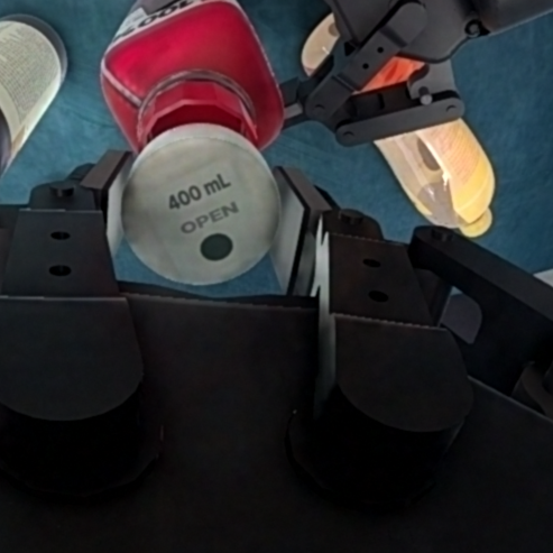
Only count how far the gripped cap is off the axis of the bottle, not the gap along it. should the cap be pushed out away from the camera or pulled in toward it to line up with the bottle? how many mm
pulled in toward the camera, 8 mm

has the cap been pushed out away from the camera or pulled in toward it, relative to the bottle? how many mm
pushed out away from the camera, 8 mm

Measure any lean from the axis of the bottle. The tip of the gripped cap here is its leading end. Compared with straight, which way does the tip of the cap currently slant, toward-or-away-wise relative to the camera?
Away from the camera
